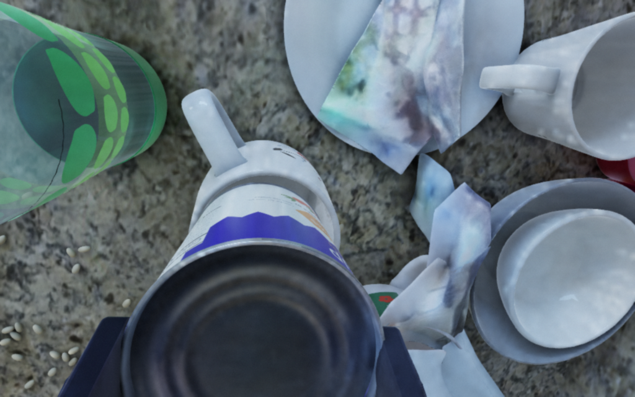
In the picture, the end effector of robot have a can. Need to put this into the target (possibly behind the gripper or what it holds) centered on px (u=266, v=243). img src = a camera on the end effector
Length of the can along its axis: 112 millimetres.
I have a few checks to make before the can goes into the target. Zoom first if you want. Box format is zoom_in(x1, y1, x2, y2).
zoom_in(140, 57, 480, 397)
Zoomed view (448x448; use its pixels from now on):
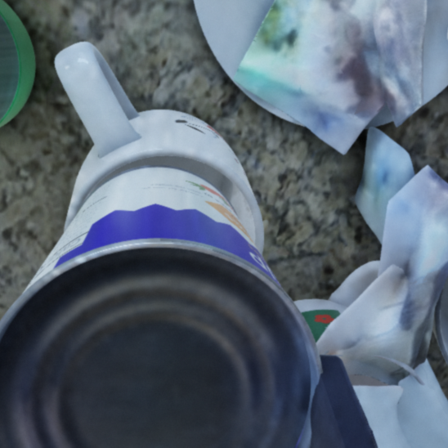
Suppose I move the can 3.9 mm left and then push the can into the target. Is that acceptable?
Not yet. That move goes the wrong way. Swing the can's tail end 5.9° away from the camera, pivoting on its leading end. Shift the can 3.9 mm right. Then push it straight in.
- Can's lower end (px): (158, 250)
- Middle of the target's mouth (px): (166, 245)
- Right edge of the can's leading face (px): (243, 245)
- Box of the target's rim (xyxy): [70, 155, 257, 325]
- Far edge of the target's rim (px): (170, 327)
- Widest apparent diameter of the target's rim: 187 px
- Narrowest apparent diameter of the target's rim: 169 px
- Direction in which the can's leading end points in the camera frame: [-0.14, -0.18, 0.97]
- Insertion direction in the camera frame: [-0.16, -0.28, 0.95]
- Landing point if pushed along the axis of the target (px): (157, 245)
